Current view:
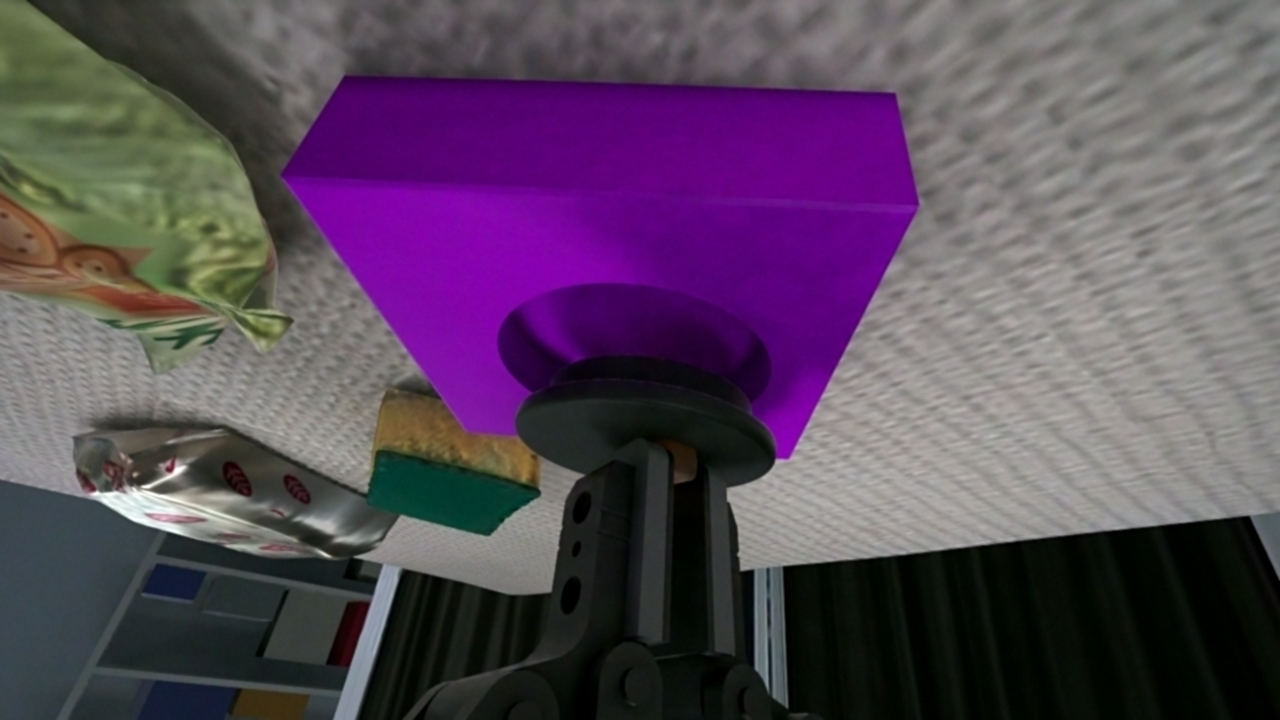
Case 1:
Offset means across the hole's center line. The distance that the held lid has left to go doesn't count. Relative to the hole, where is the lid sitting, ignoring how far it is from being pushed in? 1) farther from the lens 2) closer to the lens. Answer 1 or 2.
1
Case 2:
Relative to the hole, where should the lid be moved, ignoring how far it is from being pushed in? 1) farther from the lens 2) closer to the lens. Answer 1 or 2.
2
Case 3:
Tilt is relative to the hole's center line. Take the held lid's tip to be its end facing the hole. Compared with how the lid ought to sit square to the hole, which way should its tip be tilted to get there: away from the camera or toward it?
Away from the camera
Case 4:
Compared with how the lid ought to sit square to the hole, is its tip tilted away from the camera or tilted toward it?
Toward it
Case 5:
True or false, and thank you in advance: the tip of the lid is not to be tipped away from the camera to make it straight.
False
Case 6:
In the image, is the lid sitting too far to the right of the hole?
Yes
